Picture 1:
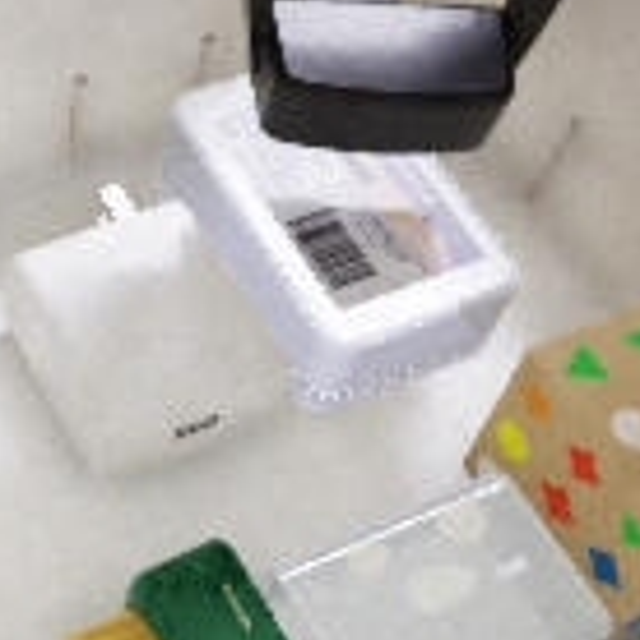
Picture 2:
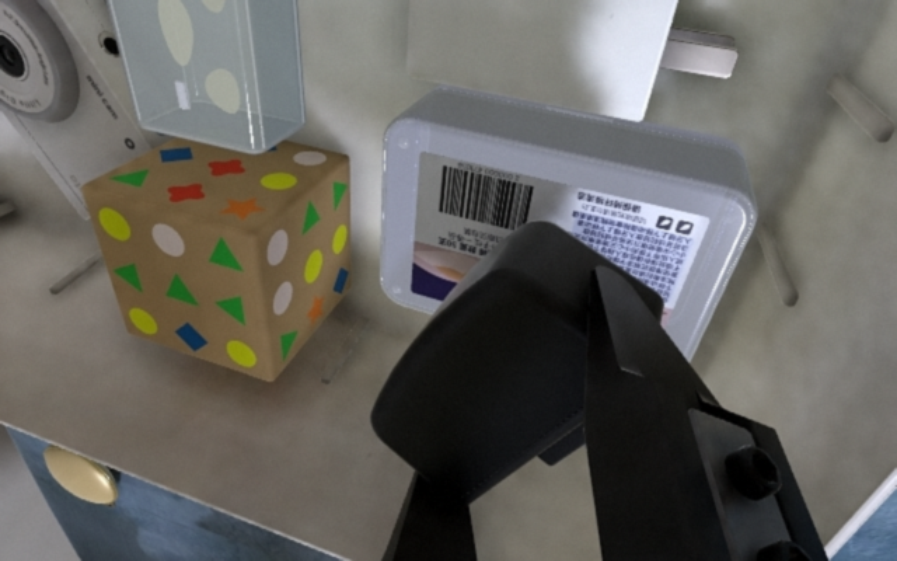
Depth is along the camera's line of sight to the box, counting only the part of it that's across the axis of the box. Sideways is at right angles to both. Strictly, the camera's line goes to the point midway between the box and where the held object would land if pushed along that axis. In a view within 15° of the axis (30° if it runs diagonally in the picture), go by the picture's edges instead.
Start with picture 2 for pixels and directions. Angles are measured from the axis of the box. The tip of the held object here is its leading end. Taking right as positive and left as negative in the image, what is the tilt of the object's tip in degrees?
5°

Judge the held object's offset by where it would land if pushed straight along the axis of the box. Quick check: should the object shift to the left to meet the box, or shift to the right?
It should shift to the left.

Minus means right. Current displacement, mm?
-0.6 mm

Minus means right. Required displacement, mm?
0.6 mm
